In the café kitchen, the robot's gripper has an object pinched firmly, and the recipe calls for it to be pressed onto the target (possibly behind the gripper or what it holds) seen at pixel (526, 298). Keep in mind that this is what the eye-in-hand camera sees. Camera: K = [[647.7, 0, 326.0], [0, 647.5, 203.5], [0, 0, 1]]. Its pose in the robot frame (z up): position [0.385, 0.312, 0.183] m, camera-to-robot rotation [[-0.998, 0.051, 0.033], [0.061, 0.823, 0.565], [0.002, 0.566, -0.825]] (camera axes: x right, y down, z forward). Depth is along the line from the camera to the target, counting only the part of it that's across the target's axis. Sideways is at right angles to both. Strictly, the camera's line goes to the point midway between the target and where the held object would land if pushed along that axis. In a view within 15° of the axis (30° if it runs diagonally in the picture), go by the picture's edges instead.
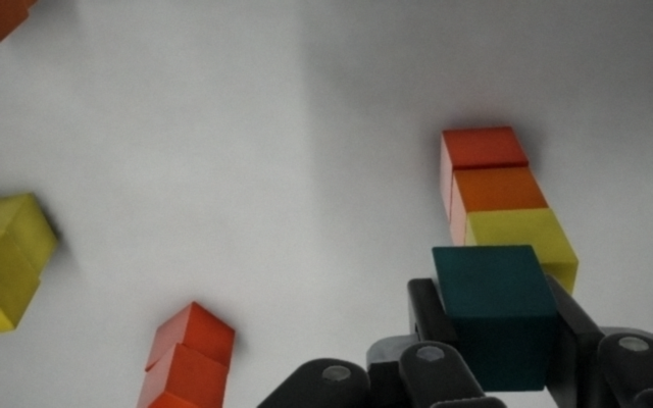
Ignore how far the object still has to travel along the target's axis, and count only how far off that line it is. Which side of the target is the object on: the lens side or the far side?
the lens side
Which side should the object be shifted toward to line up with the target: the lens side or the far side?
the far side
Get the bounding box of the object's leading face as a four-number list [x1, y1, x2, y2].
[424, 243, 532, 319]
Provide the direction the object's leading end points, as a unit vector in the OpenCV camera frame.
[-0.01, -0.56, 0.83]
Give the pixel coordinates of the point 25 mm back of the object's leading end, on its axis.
(497, 354)
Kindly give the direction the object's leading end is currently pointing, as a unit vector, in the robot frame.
[0.00, 0.01, -1.00]
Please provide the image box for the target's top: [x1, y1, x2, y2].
[476, 260, 580, 333]
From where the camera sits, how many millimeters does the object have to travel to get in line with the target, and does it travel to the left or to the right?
11.3 mm, to the right
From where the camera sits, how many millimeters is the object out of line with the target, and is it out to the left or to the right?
11.3 mm, to the left
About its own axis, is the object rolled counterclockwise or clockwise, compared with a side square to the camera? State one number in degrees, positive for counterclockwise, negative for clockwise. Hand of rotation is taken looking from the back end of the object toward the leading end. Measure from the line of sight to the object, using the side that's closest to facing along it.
-18
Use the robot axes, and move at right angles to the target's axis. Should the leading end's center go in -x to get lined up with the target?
yes
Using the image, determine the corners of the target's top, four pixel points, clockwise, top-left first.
(483, 265), (580, 260), (566, 329), (476, 333)
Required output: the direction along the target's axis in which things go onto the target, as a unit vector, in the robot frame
[0.00, 0.00, -1.00]
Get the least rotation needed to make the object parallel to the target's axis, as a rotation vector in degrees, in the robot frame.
[-1, 0, 0]
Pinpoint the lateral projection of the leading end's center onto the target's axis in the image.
(532, 314)
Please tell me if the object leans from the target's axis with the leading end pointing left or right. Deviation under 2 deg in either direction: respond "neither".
neither
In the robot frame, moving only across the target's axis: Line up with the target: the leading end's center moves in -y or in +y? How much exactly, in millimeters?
+y, 12.3 mm
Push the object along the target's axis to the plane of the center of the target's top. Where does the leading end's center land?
(471, 267)
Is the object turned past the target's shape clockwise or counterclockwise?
clockwise
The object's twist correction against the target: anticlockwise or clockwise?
The twist correction is anticlockwise.
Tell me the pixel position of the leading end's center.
(476, 283)
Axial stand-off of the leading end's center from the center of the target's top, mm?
6.3 mm
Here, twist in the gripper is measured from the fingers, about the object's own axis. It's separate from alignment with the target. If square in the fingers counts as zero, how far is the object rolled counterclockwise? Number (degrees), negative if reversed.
-1
